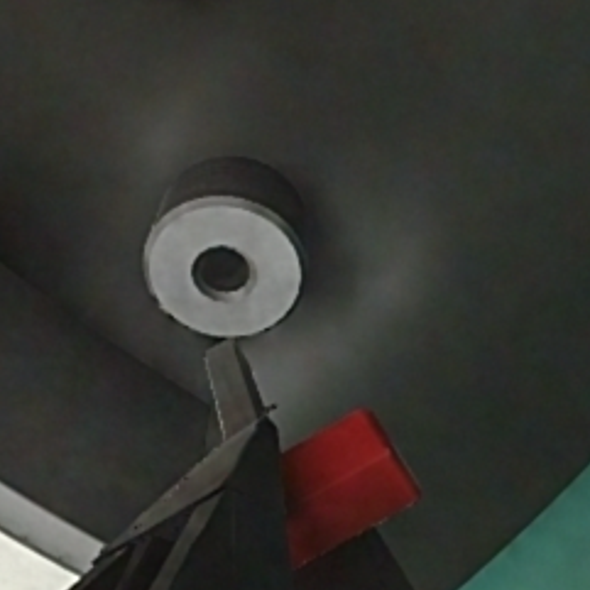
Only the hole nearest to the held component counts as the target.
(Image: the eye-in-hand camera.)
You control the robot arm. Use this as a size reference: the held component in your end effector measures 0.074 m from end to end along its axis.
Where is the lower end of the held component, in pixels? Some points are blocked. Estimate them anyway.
x=225, y=355
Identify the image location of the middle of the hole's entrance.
x=224, y=274
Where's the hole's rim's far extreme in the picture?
x=220, y=300
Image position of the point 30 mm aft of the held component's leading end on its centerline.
x=243, y=416
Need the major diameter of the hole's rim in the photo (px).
63 px
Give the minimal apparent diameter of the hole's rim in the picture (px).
53 px
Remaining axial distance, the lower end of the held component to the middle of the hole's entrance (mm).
26.1 mm
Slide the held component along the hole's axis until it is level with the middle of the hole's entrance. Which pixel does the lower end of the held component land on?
x=233, y=299
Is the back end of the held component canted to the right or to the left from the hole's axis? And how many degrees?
right, 10°
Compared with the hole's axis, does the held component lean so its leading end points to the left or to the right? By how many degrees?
left, 10°
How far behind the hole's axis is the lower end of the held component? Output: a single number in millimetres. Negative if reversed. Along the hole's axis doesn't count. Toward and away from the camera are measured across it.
7.2
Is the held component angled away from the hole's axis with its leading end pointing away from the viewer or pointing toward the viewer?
away
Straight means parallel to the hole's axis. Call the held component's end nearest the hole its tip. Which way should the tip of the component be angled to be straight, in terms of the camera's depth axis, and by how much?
Toward the camera, 13°
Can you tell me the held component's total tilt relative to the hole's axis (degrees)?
16°
